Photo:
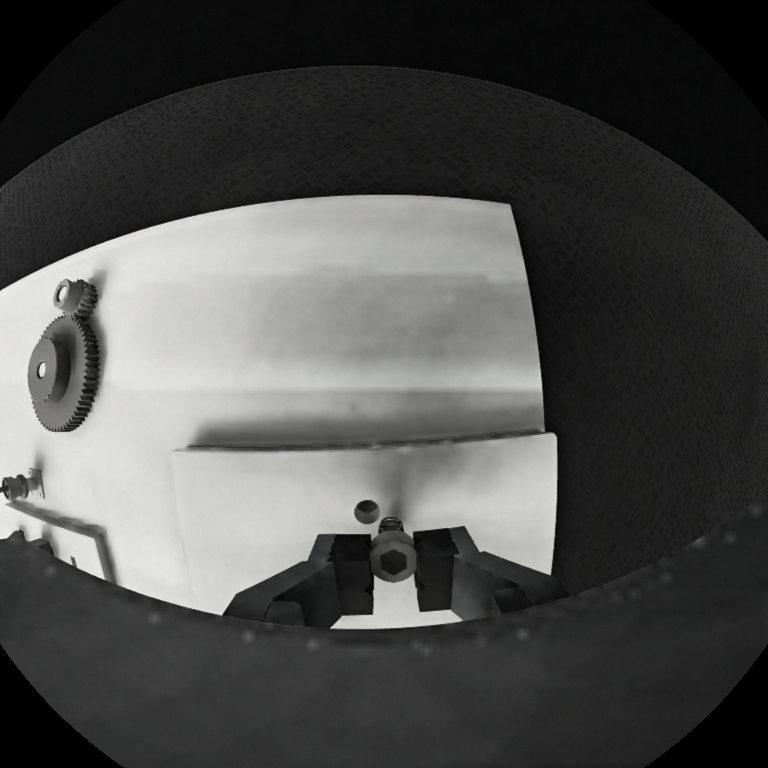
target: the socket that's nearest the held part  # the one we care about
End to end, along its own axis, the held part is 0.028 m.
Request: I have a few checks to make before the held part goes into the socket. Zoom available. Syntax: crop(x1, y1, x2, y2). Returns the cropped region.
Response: crop(300, 470, 430, 600)
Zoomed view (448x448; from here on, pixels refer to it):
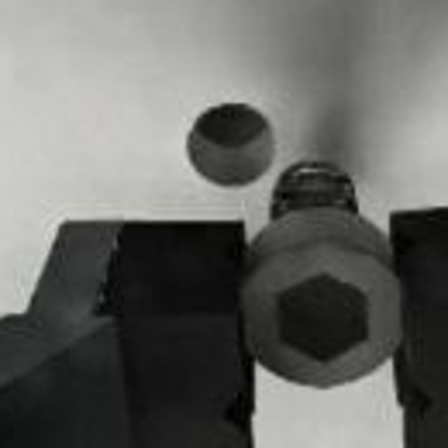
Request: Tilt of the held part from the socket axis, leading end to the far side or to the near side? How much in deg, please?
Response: 1 degree to the far side
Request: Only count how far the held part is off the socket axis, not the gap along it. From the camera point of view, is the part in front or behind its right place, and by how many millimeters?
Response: Behind, 5.2 mm
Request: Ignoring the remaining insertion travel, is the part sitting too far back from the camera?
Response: Yes.
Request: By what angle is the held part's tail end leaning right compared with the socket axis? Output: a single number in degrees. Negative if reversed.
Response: -3
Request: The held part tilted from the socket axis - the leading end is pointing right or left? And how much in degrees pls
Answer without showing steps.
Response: 3 degrees right
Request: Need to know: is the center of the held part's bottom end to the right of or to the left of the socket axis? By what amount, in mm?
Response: 7.2 mm right
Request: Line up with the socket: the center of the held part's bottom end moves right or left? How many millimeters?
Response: 7.2 mm left
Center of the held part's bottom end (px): x=313, y=196
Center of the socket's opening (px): x=232, y=145
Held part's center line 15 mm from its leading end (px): x=317, y=253
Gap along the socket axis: 4.3 mm
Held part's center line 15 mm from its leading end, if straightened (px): x=327, y=254
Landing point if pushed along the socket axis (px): x=309, y=182
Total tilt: 3 degrees
